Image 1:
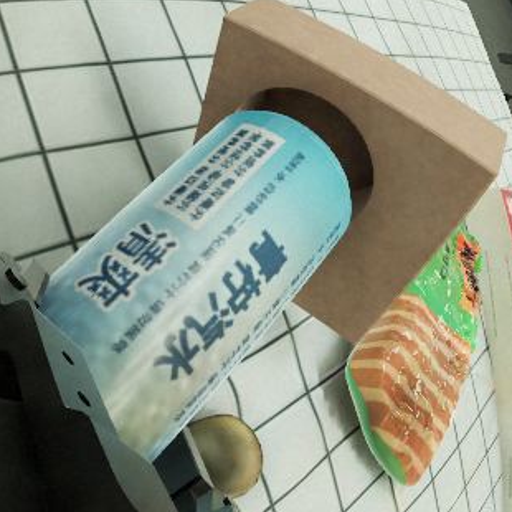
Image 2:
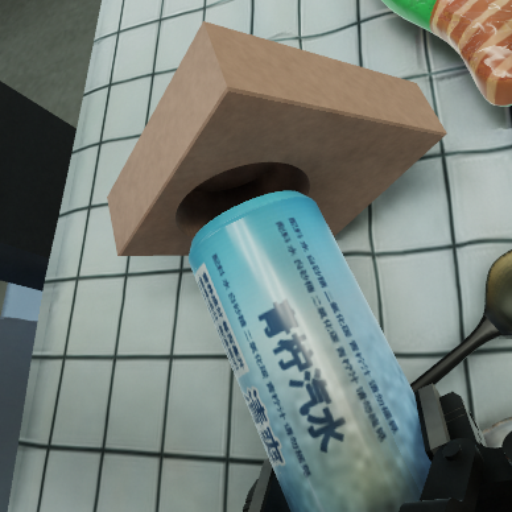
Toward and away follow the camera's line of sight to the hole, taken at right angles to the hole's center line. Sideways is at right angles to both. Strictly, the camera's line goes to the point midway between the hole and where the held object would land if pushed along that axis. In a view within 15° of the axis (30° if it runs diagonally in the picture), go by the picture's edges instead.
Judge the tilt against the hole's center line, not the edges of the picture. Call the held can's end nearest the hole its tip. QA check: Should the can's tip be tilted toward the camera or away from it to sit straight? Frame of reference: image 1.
The tip should be tilted 12° away from the camera.
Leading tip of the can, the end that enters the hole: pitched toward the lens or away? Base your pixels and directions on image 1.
Toward the lens
